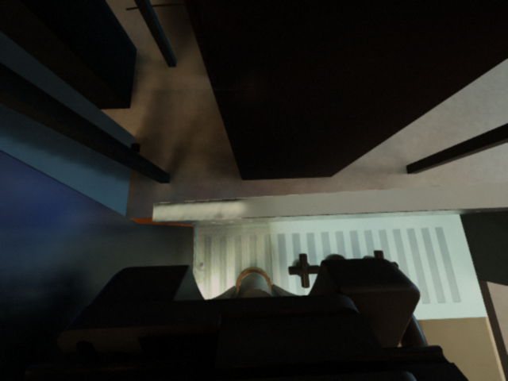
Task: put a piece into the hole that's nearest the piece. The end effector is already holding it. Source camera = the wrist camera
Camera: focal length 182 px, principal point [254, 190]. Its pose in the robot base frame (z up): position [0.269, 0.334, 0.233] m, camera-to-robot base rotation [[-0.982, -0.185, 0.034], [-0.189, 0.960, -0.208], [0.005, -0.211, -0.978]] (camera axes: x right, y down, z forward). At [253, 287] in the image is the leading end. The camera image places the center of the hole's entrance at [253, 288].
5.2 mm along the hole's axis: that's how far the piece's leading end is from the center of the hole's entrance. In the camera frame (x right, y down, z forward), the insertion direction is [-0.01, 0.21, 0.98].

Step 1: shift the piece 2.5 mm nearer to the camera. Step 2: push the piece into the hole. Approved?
Not yet. That move goes the wrong way. Tilt the piece's rear end 6° further from the camera, pivoting on its leading end. Move the piece 2.5 mm further from the camera. Then slide it straight in.

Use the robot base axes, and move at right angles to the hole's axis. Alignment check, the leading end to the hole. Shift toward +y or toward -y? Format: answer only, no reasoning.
+y

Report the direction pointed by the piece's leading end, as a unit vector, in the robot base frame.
[-0.01, 0.11, -0.99]

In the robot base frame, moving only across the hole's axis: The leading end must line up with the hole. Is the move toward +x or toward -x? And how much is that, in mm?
0.5 mm -x

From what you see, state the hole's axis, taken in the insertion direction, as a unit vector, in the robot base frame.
[0.00, 0.00, -1.00]

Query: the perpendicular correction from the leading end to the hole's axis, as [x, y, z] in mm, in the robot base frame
[-0.5, 2.4, 0.0]
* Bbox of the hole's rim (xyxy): [238, 272, 268, 305]
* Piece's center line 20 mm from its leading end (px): [253, 291]
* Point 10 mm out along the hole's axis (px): [253, 291]
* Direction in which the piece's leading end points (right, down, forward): [-0.01, 0.32, 0.95]
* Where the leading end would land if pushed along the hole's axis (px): [253, 286]
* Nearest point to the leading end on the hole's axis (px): [253, 290]
